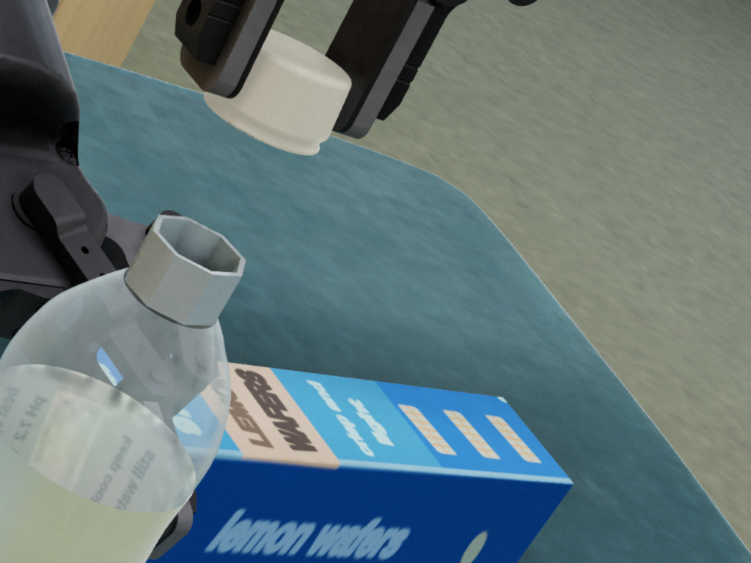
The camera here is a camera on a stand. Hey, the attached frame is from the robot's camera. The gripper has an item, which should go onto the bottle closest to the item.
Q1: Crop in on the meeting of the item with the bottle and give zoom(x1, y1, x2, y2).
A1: zoom(40, 0, 360, 320)
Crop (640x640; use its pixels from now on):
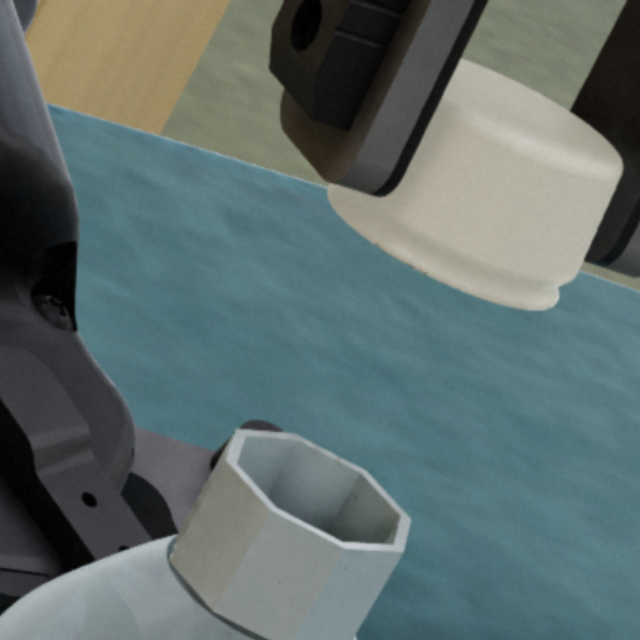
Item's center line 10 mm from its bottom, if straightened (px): (481, 177)
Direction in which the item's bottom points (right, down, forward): [-0.45, 0.85, 0.29]
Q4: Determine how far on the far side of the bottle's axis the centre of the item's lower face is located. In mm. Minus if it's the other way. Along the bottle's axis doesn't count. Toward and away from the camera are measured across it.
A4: 2.1
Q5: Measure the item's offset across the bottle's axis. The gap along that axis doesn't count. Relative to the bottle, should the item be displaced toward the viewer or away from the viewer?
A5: Toward the viewer
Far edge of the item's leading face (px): (457, 220)
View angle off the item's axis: 76°
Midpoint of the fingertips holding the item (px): (483, 152)
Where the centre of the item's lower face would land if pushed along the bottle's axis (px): (311, 477)
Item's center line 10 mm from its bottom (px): (478, 173)
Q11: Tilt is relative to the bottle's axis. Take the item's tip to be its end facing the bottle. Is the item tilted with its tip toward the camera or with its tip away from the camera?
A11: It's tilted 6° with its tip toward the camera.
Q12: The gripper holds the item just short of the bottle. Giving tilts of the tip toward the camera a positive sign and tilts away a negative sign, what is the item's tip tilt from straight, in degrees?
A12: +6°
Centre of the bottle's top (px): (319, 489)
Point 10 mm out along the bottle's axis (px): (357, 422)
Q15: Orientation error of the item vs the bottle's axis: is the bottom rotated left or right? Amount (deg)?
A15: 3° right
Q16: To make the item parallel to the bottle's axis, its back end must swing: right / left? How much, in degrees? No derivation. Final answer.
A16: 3° right
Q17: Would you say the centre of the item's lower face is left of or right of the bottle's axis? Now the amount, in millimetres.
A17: 1.6 mm left
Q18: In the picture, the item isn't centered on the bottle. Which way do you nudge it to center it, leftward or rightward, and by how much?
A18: Rightward, 1.6 mm
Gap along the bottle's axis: 33.8 mm
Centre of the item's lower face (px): (441, 247)
